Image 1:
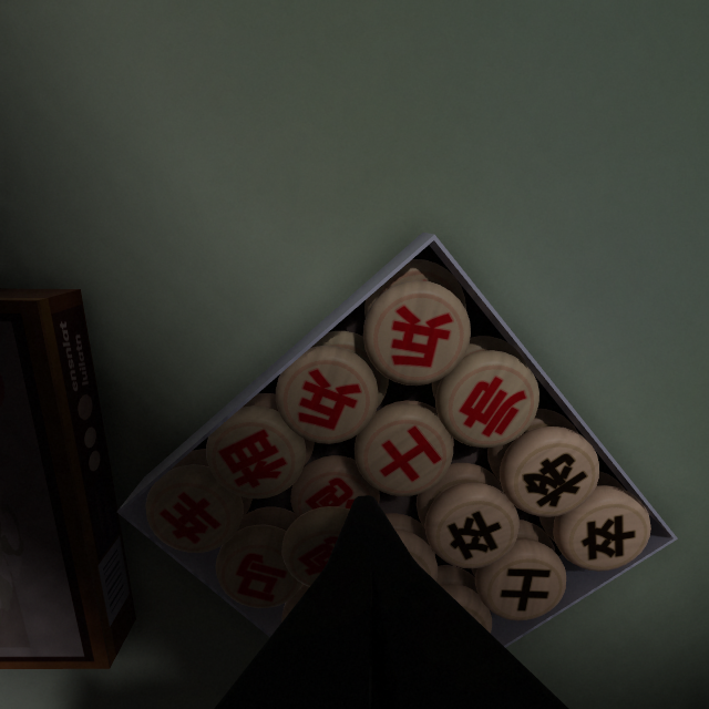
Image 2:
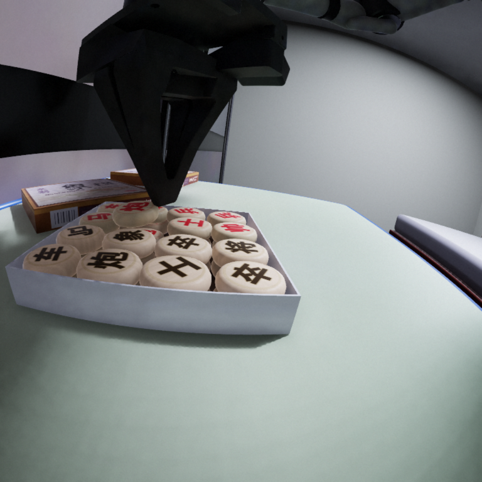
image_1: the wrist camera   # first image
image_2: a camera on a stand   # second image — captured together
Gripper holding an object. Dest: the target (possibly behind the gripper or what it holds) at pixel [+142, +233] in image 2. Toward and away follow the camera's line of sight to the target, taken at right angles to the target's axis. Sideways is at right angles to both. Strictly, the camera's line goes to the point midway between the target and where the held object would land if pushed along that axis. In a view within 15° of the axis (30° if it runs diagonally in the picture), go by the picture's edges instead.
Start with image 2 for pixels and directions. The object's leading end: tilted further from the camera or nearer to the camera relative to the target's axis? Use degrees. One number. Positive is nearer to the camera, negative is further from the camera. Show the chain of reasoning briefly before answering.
If it were straight, the object would be seen about 73° from end-on
It's seen about 69° from end-on
Its rear end leans 73 - 69 = 4° nearer to the camera, so its leading end points further from the camera
Answer: -4
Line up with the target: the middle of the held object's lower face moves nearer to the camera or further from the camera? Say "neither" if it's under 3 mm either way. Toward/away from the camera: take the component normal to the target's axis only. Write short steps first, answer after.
Image 2: leading end at (136, 220), target at (142, 233)
Image 1: leading end at (332, 537), target at (334, 505)
Let g be the gap along the axis, d the offset away from image 2's camera, and s the offset to the right in image 2
s ≈ -3.7 mm
In image 2 it looks 7.7 mm out along the axis: 0.94 g + 0.34 d = 7.7
In image 1 it looks -0.2 mm across the axis (right is positive): -0.87 d + 0.5 s = -0.2
Solving: g = 8.9 mm, d = -1.9 mm
Answer: neither
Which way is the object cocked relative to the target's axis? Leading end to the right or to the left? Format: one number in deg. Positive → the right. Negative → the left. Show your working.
Leading end at (136, 220)
10 mm back along its center line: (134, 203)
If it were straight, that would be at (136, 202)
The difference has a component of 2.1 px to the left
At about 1.76 px/mm, that's 2.1 / 1.76 = 1.2 mm
Its rear end leans asin(1.2 / 10) = 7° that way, so its leading end points to the right
Answer: 7
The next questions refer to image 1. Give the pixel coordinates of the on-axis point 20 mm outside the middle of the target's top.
(332, 553)
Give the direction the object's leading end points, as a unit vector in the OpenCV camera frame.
[-0.01, -0.43, 0.90]
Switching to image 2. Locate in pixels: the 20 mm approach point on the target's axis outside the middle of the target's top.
(143, 200)
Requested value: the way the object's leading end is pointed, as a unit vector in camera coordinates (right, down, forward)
[-0.05, 0.89, 0.45]
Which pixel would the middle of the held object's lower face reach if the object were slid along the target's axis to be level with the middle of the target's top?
(136, 234)
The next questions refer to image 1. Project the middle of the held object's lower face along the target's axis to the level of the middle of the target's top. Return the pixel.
(333, 517)
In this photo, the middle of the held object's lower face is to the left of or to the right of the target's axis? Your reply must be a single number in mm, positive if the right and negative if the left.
-0.2
